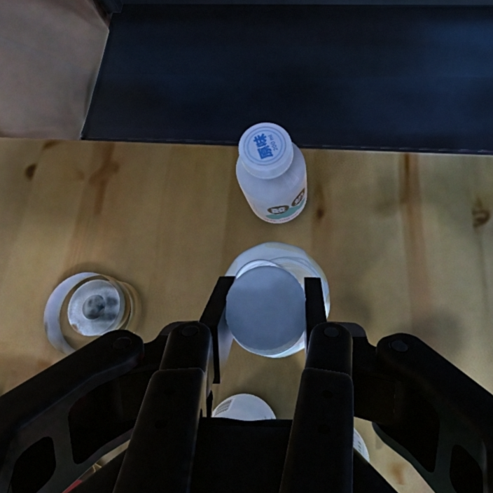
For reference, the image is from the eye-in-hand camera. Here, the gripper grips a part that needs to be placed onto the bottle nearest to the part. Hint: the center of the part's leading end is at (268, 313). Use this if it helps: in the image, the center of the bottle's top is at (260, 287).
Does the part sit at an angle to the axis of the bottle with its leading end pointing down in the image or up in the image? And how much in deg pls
Down, 9°

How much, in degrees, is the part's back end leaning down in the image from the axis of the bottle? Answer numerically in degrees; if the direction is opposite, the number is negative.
-9

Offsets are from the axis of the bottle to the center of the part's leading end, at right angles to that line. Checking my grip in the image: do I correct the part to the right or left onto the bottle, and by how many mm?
Left, 5.9 mm

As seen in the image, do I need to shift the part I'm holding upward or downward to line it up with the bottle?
upward

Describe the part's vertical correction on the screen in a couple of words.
Move it up

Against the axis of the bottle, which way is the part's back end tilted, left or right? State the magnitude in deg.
0°

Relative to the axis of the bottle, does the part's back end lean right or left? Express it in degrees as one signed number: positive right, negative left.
0

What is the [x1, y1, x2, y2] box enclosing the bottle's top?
[232, 258, 288, 316]

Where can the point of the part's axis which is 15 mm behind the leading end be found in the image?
(264, 304)

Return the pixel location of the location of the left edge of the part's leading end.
(230, 313)

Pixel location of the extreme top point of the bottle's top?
(260, 258)

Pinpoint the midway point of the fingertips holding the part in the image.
(270, 298)

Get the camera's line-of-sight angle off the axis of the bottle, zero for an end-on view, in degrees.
9°

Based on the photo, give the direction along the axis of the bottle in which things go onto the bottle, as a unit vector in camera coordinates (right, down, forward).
[0.07, 0.34, 0.94]

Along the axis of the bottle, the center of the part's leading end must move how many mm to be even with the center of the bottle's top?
Unclear when looking along the axis: roughly 2 to 20 mm. A side view would help.

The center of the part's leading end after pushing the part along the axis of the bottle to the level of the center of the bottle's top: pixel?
(273, 314)
